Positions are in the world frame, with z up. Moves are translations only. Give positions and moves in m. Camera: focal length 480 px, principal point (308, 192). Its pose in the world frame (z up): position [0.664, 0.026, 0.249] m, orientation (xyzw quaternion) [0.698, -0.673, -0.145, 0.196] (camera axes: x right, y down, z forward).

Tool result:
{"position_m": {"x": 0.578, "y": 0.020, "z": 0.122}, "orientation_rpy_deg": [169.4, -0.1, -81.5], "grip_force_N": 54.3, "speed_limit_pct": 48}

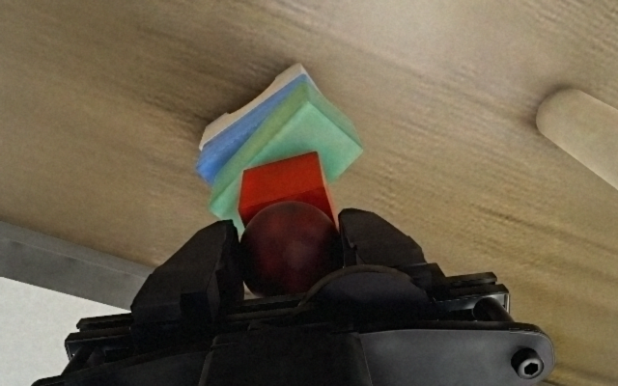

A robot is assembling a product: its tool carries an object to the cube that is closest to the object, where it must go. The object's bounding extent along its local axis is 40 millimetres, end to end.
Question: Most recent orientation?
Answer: [169.4, -0.1, -81.5]

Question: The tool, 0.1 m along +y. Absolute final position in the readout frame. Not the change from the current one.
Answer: {"x": 0.578, "y": 0.120, "z": 0.122}

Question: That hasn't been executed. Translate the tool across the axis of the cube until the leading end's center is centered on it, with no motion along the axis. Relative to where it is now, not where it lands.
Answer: {"x": 0.000, "y": -0.001, "z": 0.000}
